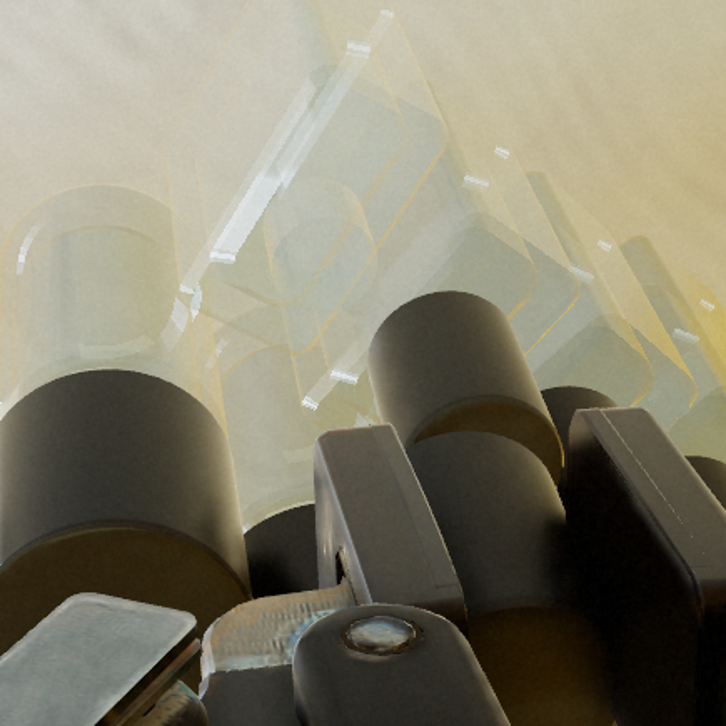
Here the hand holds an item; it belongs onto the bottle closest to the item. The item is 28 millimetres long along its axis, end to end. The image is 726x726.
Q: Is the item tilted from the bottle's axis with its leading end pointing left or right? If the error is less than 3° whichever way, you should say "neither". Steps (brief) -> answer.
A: Leading end at [457, 516]
20 mm back along its center line: [498, 643]
If it were straight, that would be at [497, 642]
The difference has a component of 1.2 px right
At about 11.59 px/mm, that's 1.2 / 11.59 = 0.1 mm
Its back end leans asin(0.1 / 20) = 0° that way
=> neither

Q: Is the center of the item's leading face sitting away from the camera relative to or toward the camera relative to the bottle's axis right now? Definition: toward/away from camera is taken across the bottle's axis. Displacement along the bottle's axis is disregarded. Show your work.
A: Leading end at [457, 516], bottle at [324, 265]
Gap along the axis ≈ 49.1 mm
Pushed straight on, it lands at [385, 287]
Its miss has a component of 38.1 px away from the camera
Scale that way ≈ 7.57 px/mm
Offset = 38.1 / 7.57 = 5.0 mm
=> Away

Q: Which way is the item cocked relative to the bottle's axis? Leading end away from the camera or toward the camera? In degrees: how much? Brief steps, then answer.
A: If it were straight, the item would be seen about 35° from end-on
It's seen about 35° from end-on
Its back end leans 35 - 35 = 0°
=> 0°
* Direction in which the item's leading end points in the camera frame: [-0.04, -0.54, 0.84]
